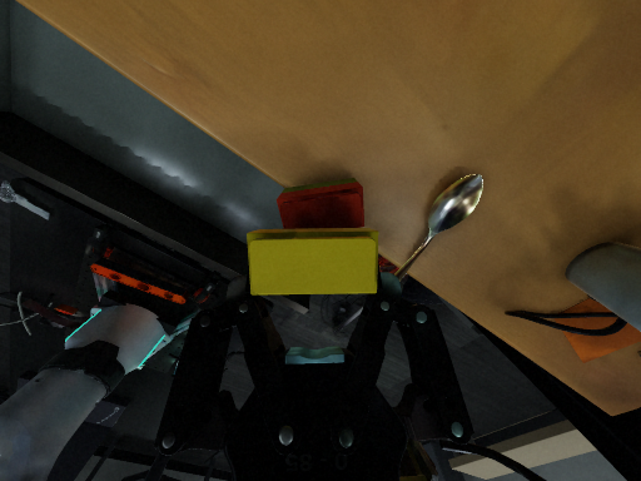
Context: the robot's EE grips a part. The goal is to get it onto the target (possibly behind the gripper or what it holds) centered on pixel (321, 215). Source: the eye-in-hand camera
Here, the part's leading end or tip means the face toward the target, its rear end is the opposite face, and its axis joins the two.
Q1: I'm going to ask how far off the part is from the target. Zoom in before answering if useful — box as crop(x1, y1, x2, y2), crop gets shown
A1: crop(210, 110, 410, 310)
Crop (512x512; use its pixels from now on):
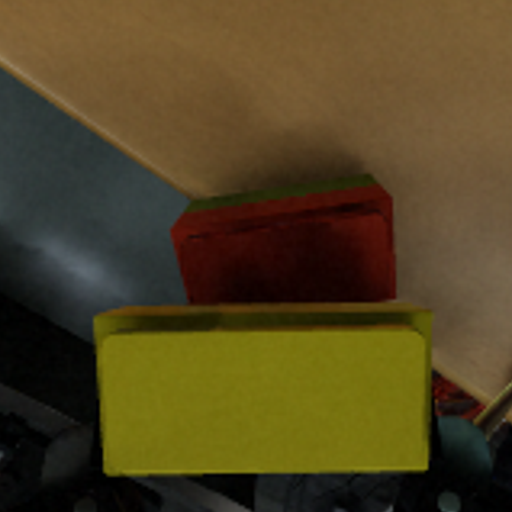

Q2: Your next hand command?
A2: Swing the part's rear end 19 degrees to the far side, pivoting on its leading end. Roll it 8 degrees counterclockwise, as seen from its rear end. Move the part 4.4 mm right and 10.8 mm to the near side. Then push it straight on.
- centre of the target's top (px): (287, 271)
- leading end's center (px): (267, 373)
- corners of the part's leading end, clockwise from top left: (124, 305), (408, 302), (404, 437), (132, 441)
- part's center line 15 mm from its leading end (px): (265, 389)
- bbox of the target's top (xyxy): [175, 210, 391, 326]
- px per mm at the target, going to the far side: 3.3
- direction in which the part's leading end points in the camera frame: [0.00, -0.15, 0.99]
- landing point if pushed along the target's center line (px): (271, 305)
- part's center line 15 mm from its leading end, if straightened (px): (265, 412)
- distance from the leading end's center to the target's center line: 11.7 mm
